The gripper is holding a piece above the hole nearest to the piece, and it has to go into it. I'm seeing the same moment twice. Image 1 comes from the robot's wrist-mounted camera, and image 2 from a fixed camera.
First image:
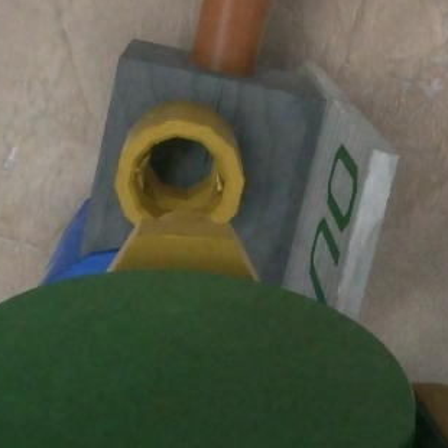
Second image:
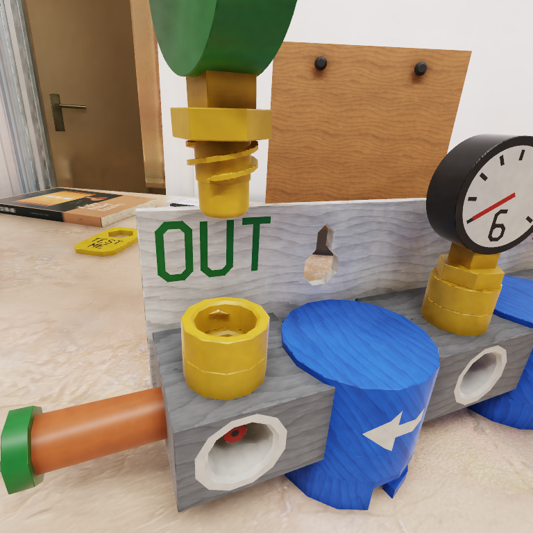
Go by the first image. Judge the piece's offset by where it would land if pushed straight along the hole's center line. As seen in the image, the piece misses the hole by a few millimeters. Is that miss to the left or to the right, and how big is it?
To the right, 2.3 mm

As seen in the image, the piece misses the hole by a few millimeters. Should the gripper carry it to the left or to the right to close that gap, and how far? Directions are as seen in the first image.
To the left, 2.3 mm

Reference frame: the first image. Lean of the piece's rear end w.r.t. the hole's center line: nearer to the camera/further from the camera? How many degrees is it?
nearer, 2°

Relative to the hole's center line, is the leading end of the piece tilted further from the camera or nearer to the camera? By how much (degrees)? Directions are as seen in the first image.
further, 2°
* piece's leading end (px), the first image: (185, 246)
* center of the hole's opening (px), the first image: (178, 183)
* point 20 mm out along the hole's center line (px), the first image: (175, 214)
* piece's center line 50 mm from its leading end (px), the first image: (175, 395)
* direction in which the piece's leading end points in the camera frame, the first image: [0.05, -0.08, 1.00]
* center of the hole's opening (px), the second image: (226, 317)
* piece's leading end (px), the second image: (224, 213)
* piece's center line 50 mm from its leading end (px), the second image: (218, 14)
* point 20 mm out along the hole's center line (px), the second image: (226, 262)
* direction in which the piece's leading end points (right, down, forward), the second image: [-0.02, 0.91, 0.41]
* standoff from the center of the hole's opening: 35.4 mm
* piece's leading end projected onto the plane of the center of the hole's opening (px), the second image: (223, 313)
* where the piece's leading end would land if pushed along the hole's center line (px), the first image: (188, 184)

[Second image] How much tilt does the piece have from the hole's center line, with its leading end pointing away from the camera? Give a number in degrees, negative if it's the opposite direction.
1

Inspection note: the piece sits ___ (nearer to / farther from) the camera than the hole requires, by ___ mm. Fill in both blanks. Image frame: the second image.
Farther from, 2.1 mm

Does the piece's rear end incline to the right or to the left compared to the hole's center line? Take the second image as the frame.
left

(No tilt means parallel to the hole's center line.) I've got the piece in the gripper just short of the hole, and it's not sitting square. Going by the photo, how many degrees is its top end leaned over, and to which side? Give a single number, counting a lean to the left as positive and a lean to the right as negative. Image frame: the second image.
2°
